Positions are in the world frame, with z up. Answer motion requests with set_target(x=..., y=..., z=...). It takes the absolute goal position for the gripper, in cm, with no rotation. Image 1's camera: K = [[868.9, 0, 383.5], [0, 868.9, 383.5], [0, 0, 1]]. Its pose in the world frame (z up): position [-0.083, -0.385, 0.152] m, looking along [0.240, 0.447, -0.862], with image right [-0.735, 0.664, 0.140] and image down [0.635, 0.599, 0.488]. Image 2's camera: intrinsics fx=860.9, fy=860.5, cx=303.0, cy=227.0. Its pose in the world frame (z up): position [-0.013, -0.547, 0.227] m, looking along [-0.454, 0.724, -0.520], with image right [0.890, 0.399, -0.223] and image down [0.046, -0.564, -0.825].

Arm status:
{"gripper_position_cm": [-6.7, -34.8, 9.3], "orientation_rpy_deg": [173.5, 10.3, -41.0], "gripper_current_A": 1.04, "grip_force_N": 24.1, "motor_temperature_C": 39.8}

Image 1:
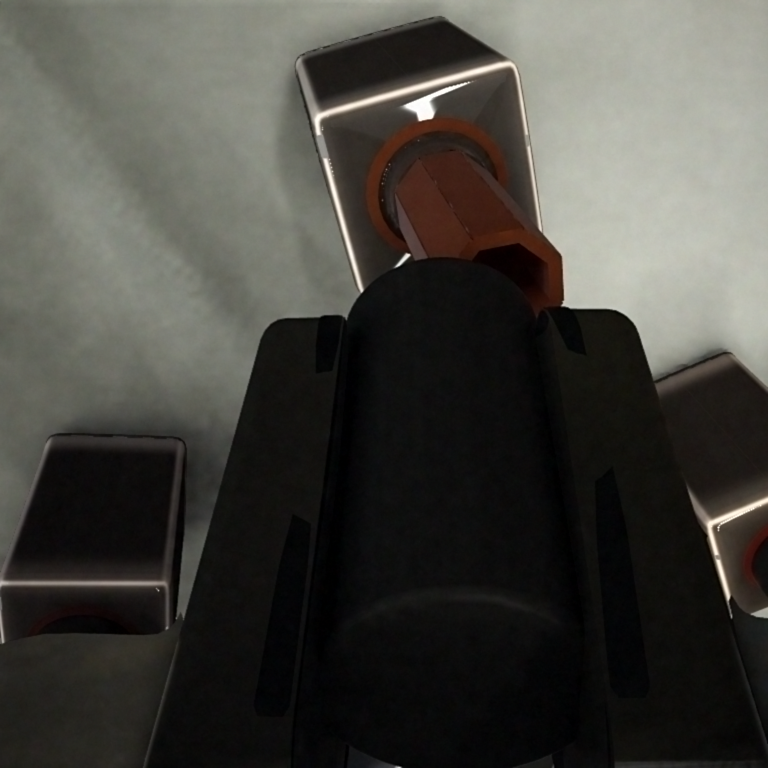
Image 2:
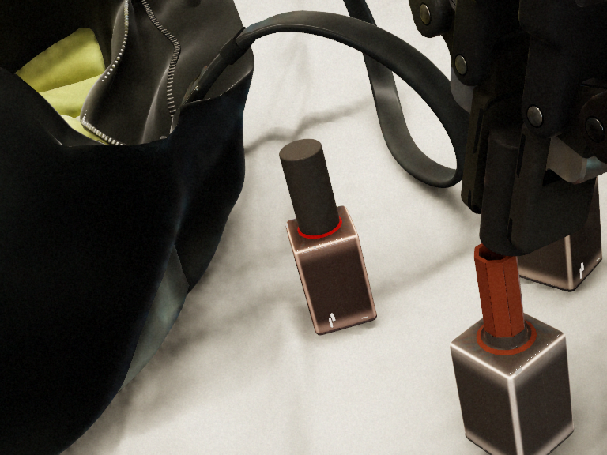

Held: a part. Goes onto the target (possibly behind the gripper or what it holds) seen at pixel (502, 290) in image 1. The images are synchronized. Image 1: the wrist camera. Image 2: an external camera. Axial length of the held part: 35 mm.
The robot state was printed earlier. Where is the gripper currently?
[-6.7, -34.8, 9.3]
